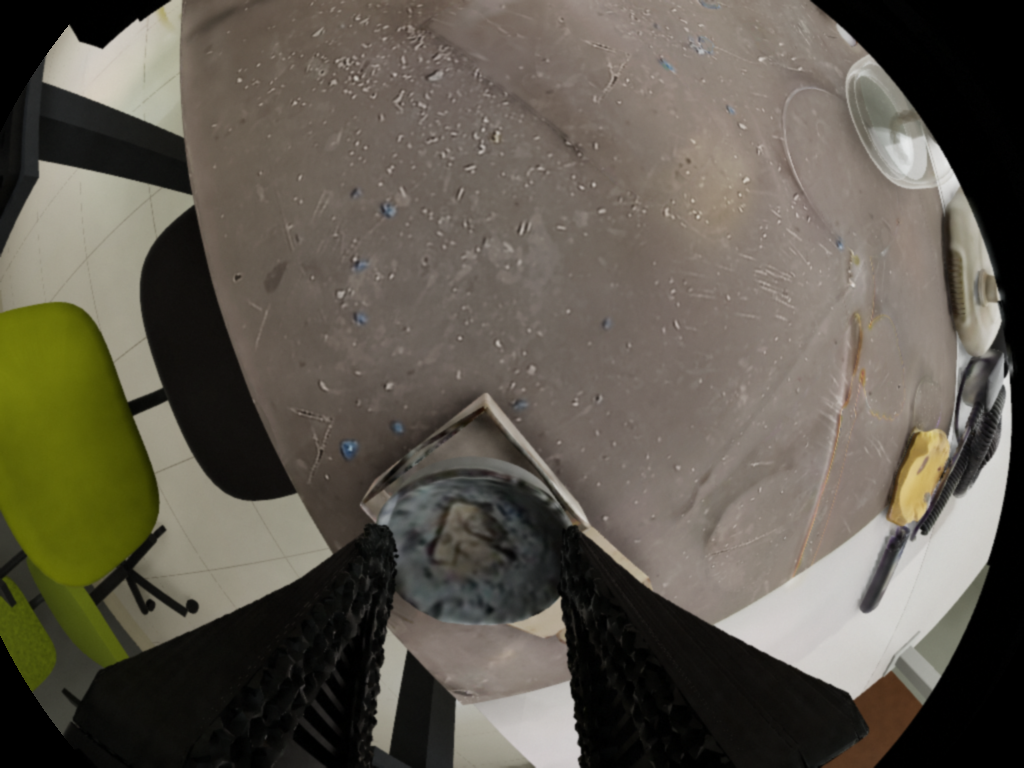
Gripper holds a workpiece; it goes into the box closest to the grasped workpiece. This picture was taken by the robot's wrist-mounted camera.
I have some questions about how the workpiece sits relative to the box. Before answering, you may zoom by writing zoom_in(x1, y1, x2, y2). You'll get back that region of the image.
zoom_in(290, 310, 630, 650)
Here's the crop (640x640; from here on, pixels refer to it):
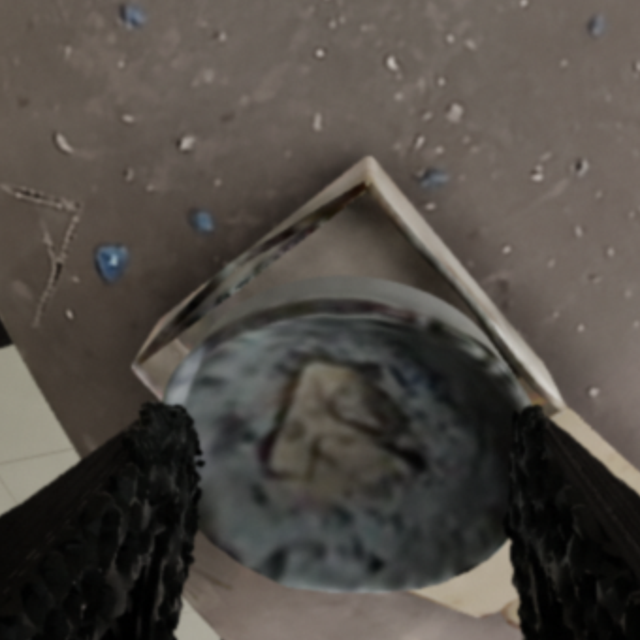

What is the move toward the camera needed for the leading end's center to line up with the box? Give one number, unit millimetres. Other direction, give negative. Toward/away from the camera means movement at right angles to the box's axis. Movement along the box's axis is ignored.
-3.1

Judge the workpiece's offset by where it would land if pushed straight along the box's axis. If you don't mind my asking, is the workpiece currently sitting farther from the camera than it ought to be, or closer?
closer
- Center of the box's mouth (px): [349, 398]
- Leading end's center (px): [348, 421]
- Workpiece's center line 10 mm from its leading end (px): [346, 460]
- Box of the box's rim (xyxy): [135, 188, 561, 552]
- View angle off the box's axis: 33°
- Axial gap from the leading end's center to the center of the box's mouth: 11.2 mm
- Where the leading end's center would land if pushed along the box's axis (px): [350, 382]
